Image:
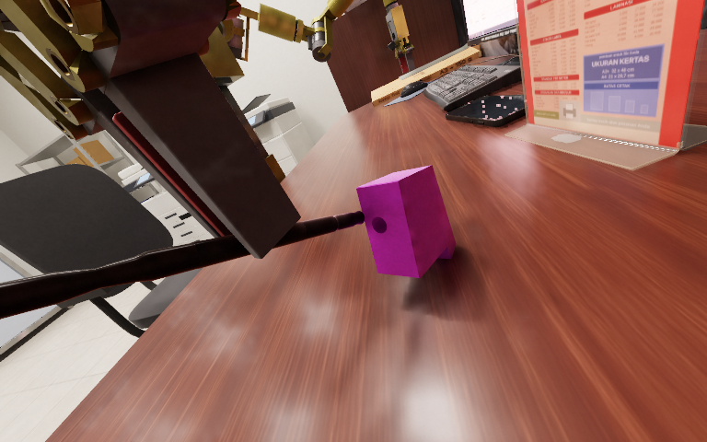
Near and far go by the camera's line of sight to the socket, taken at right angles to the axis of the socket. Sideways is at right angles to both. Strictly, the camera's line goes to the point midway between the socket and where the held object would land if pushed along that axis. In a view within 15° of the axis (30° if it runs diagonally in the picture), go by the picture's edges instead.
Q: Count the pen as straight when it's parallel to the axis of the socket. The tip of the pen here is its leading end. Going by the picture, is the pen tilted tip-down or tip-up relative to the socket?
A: tip-down

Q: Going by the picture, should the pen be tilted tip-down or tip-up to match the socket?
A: tip-up

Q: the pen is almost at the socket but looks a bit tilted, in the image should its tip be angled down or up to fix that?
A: its tip should be angled up.

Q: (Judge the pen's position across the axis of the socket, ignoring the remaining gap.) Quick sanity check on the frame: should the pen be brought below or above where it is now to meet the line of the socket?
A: Below

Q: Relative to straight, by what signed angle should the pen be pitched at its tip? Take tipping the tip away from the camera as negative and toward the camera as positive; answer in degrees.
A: +4.8°

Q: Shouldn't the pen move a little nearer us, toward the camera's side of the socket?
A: Yes

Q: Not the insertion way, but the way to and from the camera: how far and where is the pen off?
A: 6.5 mm too far from the camera

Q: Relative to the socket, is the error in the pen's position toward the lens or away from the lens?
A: Away from the lens
